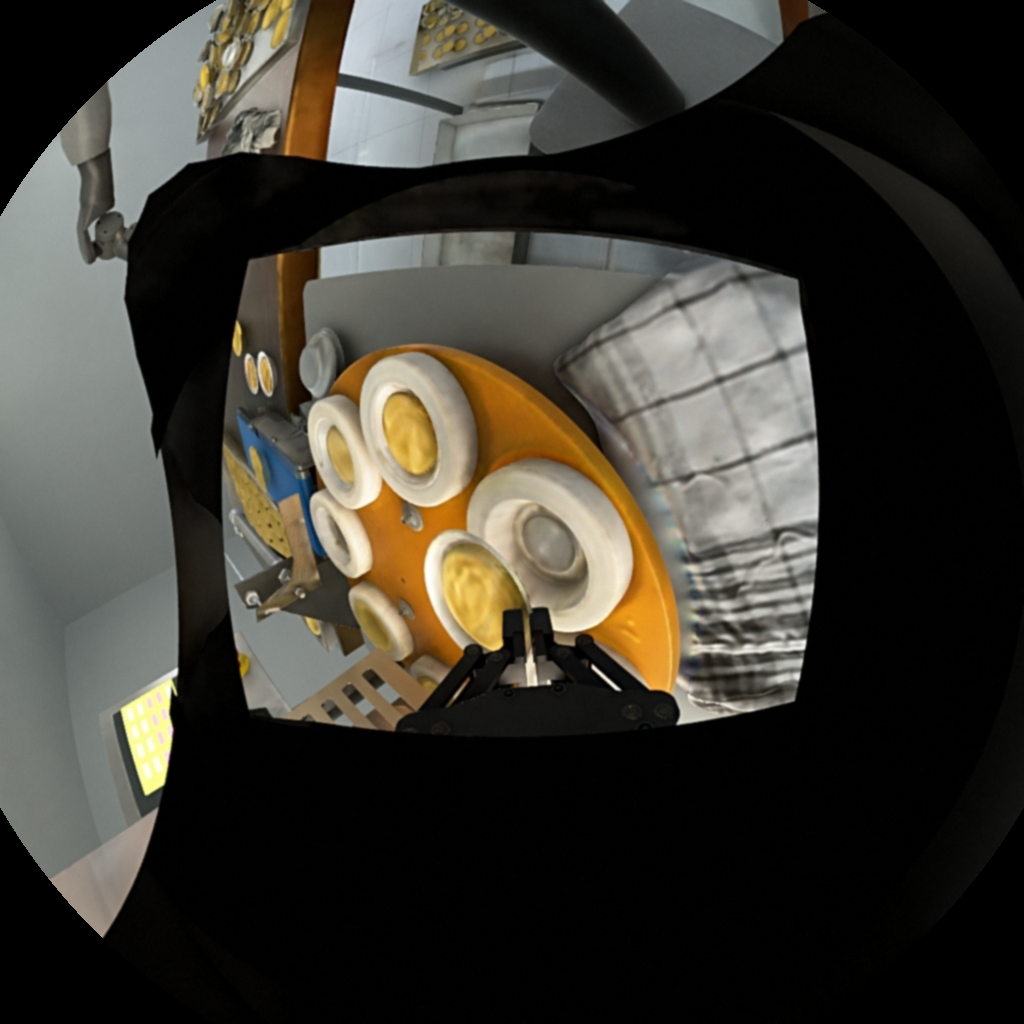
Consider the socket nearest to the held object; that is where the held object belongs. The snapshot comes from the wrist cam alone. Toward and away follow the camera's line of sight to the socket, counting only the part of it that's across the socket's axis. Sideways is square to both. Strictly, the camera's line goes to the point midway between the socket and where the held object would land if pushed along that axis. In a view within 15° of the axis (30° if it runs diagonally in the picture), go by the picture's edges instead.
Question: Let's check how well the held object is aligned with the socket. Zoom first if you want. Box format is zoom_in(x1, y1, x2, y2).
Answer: zoom_in(410, 420, 670, 680)
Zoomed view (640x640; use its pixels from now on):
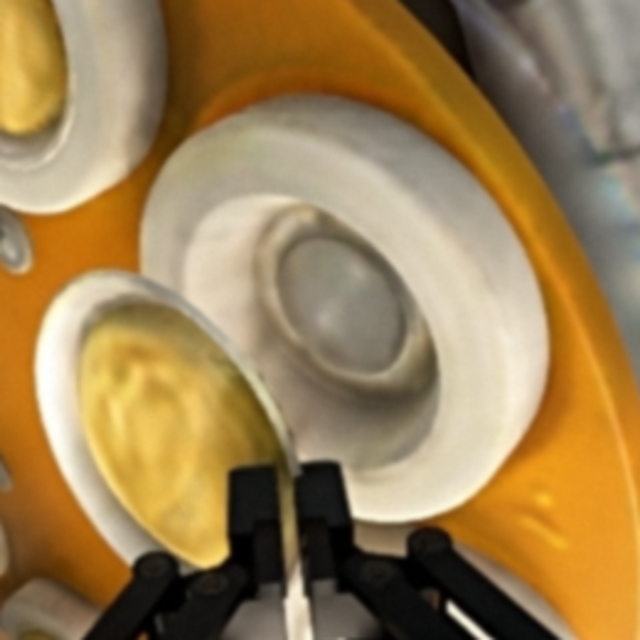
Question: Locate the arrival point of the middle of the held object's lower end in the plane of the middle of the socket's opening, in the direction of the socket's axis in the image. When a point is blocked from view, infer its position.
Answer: (306,344)
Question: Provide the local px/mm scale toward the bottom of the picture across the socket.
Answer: 4.4
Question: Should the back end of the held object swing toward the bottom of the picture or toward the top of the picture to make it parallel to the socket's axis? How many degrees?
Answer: 5.2 deg down
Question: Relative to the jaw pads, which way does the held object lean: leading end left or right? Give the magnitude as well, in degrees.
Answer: 42.6 deg right
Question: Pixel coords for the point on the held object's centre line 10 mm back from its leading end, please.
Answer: (171,443)
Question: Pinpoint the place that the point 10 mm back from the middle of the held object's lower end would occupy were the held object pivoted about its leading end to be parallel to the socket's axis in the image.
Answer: (173,448)
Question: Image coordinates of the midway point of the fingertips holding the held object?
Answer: (283,469)
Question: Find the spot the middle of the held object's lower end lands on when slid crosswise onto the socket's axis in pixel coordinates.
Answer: (204,419)
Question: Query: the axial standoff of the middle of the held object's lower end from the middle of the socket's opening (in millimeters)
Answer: 35
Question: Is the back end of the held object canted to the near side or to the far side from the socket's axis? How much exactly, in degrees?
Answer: 3.4 deg to the near side
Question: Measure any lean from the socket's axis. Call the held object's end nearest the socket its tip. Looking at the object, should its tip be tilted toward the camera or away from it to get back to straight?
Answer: toward
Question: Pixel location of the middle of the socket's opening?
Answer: (304,340)
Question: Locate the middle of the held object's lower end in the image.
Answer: (206,422)
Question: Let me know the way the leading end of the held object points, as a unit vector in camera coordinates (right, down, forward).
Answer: [0.65, -0.29, 0.70]
